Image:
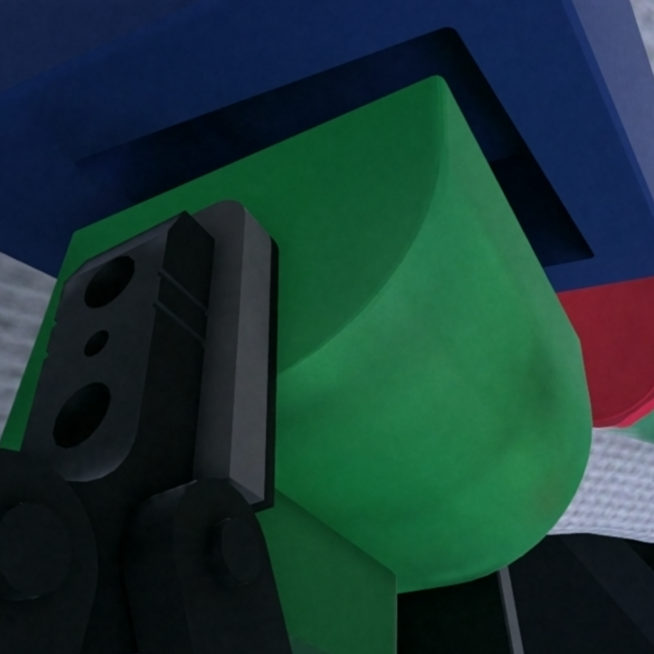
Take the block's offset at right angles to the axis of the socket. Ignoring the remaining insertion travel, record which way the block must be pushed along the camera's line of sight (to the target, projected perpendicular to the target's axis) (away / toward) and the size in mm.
Toward, 3.6 mm

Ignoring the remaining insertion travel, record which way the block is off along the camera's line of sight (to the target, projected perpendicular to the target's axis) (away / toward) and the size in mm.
Away, 3.6 mm

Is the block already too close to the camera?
No

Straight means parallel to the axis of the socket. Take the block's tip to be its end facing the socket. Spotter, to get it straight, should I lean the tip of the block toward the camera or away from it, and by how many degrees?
Toward the camera, 16.1°

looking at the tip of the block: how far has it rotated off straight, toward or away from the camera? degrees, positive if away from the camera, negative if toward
+16.1°

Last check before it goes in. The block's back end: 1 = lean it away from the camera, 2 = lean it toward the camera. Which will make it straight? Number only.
1

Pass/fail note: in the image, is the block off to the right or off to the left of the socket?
Off to the left

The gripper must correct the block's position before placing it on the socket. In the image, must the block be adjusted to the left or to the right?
To the right

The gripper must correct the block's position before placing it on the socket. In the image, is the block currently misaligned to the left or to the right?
To the left
